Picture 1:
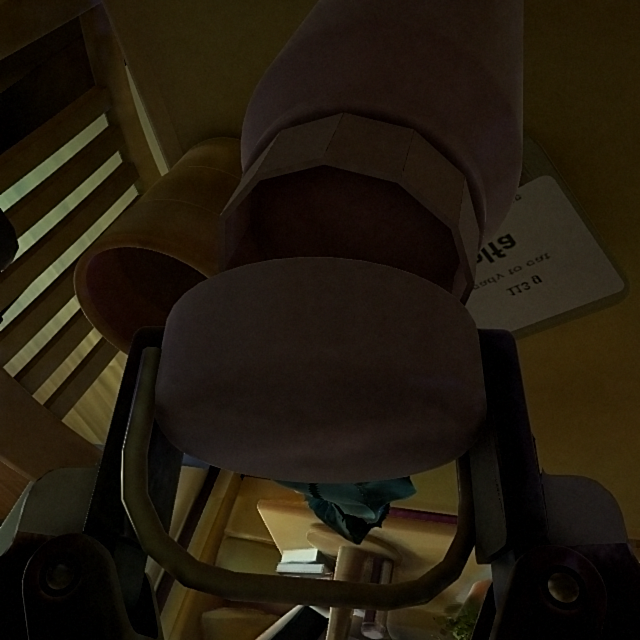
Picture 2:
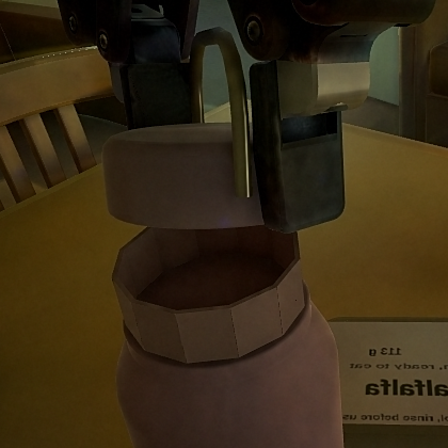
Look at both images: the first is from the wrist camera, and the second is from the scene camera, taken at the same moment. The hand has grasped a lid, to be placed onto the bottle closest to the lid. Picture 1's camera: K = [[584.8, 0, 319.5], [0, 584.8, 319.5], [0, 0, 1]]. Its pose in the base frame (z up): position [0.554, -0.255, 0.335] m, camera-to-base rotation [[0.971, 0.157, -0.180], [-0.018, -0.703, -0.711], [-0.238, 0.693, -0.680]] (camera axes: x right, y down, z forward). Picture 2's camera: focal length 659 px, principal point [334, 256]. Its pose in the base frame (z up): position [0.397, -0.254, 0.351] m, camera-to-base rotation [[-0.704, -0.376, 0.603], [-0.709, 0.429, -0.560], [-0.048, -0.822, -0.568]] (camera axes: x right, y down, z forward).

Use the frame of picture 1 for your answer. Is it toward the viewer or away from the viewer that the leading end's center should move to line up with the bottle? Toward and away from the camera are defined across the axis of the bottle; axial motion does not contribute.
toward

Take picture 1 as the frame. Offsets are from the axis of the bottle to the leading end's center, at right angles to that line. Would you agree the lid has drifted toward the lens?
No

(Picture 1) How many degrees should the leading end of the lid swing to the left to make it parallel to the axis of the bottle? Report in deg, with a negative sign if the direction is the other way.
-14

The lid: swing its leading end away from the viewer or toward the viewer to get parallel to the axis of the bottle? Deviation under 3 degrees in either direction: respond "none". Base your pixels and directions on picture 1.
away
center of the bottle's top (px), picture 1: [339, 276]
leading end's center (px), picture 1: [321, 346]
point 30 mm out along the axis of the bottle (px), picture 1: [300, 390]
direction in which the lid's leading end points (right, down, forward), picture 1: [0.03, -0.86, 0.51]
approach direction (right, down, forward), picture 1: [0.24, -0.69, 0.68]
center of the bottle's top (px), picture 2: [207, 253]
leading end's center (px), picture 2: [220, 203]
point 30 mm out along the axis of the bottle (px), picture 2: [189, 157]
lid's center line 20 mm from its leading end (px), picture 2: [216, 130]
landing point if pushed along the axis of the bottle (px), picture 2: [227, 244]
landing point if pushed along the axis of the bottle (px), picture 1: [336, 299]
